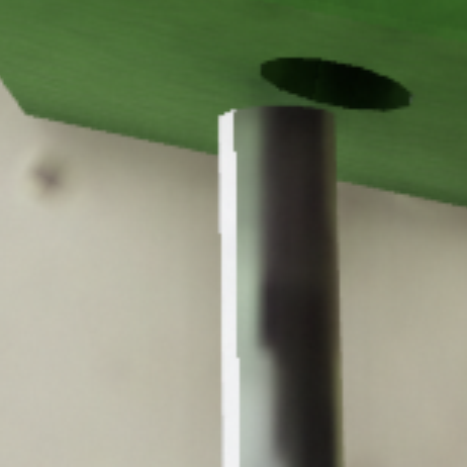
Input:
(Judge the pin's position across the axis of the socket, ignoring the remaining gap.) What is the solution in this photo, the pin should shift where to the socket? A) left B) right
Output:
B

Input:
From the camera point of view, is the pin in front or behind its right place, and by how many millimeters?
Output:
Behind, 4.7 mm

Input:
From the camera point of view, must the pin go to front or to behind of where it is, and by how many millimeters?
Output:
To front, 4.7 mm

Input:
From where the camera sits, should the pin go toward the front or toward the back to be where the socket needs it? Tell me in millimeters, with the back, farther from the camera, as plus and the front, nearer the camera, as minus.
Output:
-4.7 mm

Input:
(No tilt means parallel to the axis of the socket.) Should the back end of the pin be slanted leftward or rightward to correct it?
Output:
It should be slanted leftward.
